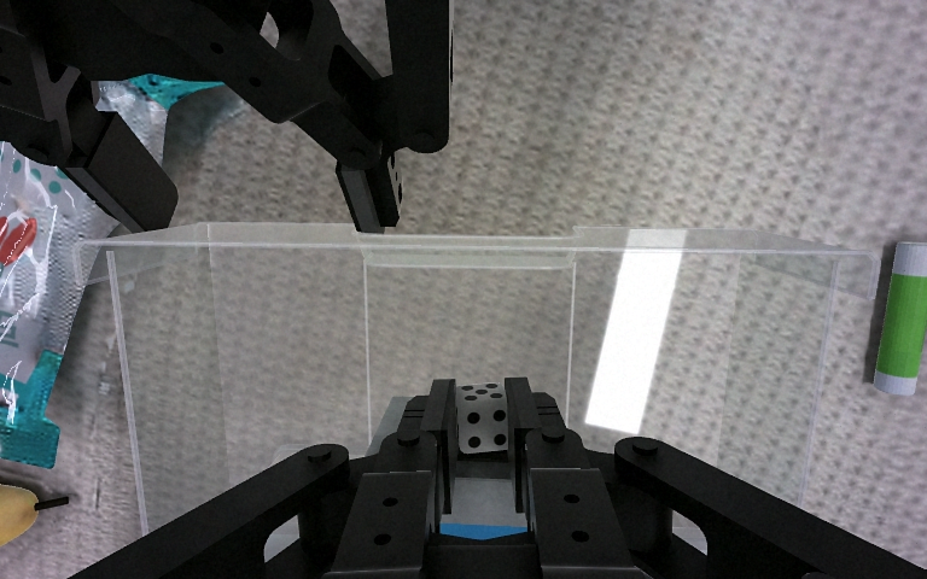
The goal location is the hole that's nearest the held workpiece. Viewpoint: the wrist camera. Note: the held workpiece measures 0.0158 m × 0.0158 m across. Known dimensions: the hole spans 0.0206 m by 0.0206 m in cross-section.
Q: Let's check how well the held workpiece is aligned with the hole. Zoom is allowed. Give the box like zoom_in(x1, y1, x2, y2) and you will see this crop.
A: zoom_in(380, 370, 540, 530)
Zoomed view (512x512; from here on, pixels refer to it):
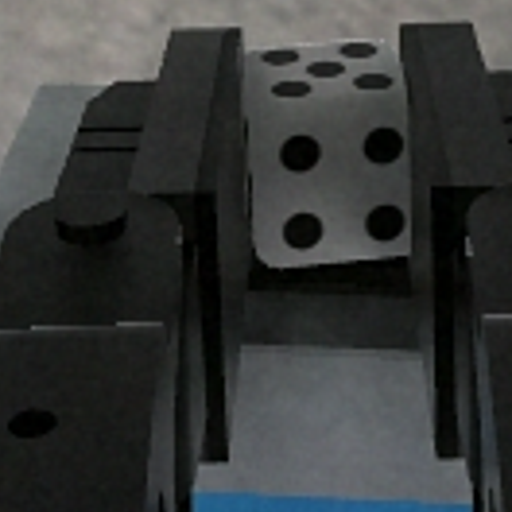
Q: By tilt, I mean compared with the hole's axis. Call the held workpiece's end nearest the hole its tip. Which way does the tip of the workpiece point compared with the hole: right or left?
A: Right
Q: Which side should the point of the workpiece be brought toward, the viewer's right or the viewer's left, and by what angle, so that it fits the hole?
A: The viewer's left, 3°
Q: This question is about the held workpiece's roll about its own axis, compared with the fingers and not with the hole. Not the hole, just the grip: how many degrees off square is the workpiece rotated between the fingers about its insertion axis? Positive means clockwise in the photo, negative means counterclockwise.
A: -9°
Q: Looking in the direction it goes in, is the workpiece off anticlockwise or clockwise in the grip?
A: anticlockwise
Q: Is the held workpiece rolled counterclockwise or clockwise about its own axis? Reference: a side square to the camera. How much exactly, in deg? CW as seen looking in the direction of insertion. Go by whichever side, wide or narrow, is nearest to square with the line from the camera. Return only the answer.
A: counterclockwise, 9 degrees
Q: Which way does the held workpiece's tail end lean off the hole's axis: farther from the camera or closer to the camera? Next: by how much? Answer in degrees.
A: closer, 1 degree
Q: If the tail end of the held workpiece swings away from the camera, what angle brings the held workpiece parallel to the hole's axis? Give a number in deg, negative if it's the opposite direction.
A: 1
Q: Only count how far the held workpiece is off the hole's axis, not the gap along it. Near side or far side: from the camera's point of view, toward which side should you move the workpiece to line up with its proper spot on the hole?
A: Far side
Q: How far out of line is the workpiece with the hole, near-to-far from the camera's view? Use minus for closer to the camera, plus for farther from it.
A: -7.7 mm
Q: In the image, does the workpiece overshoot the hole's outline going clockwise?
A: No.
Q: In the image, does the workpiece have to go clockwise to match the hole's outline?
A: Yes.
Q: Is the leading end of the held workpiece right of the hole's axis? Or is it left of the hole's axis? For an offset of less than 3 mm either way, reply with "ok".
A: ok
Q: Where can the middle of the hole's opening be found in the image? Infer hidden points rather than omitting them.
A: (347, 230)
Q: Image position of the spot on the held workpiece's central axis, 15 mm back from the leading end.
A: (326, 77)
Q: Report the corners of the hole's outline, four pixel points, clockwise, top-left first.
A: (250, 179), (445, 186), (458, 289), (236, 280)
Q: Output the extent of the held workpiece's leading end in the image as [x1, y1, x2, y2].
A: [239, 180, 430, 278]
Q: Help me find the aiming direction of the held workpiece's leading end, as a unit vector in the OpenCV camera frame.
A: [0.04, 0.98, 0.21]
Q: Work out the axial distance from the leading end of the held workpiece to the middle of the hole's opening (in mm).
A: 4.4 mm
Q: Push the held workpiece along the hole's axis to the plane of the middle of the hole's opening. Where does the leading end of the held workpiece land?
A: (329, 269)
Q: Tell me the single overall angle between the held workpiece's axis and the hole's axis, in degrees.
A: 3 degrees
